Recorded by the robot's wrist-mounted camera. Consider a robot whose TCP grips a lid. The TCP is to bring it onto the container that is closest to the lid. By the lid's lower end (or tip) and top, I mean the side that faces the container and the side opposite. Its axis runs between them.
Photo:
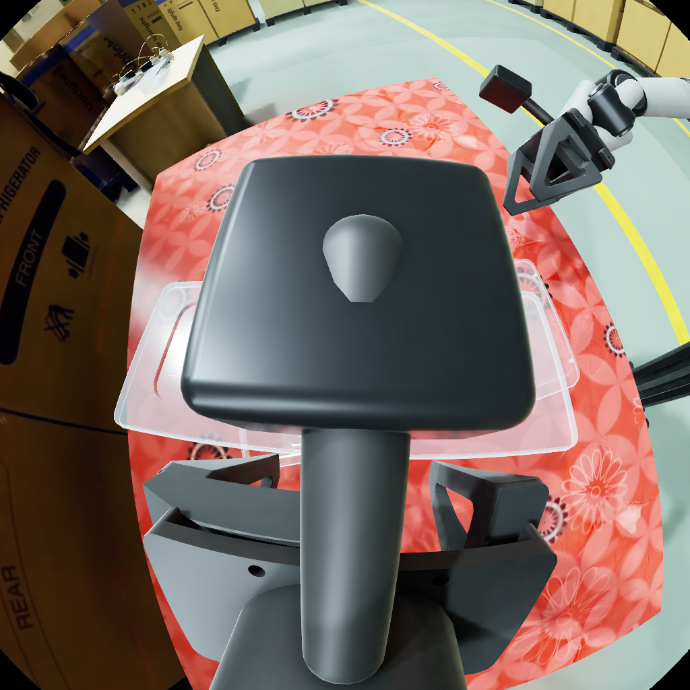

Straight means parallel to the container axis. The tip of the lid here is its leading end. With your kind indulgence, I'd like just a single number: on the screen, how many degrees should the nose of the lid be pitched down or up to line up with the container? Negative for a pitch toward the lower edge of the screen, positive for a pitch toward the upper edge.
+14°
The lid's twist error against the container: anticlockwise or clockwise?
The twist error is clockwise.
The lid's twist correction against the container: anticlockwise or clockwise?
The twist correction is anticlockwise.
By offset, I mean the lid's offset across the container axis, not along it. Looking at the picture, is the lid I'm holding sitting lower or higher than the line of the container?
lower
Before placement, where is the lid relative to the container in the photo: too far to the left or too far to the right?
It's too far to the left.
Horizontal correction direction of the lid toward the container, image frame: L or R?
R
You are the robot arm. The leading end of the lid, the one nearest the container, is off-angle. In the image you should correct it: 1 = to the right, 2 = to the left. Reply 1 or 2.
1
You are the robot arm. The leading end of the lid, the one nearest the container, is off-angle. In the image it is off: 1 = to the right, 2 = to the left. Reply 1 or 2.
2
